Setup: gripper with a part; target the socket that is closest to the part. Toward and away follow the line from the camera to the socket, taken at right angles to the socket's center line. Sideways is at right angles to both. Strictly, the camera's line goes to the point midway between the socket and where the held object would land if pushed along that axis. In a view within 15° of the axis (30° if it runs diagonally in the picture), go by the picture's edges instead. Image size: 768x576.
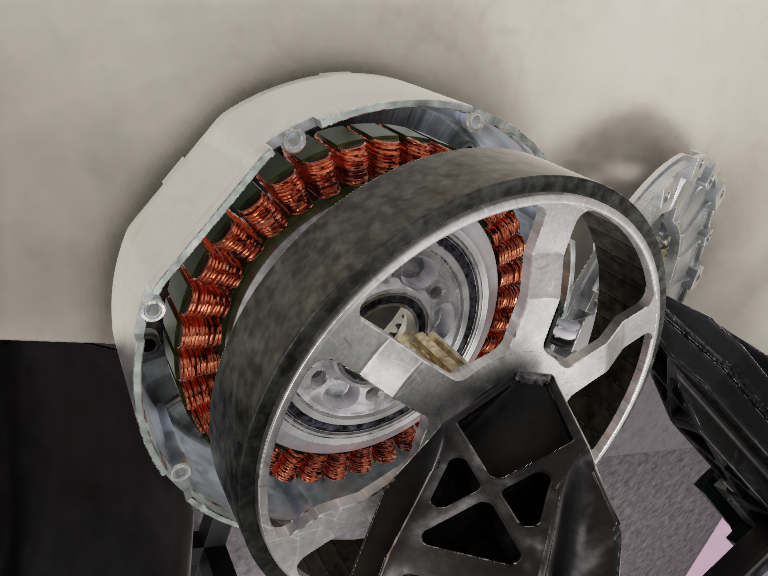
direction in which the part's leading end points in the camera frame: [-0.49, -0.44, 0.75]
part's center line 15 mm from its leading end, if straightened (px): (449, 384)
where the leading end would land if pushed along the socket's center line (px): (402, 337)
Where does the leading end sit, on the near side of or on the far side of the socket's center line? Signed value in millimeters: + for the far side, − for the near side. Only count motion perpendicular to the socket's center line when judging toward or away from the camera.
3.3
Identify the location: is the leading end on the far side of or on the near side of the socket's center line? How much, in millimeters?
3.3 mm to the far side
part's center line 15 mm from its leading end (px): (449, 384)
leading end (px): (407, 342)
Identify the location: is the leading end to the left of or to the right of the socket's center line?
right
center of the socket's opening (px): (384, 339)
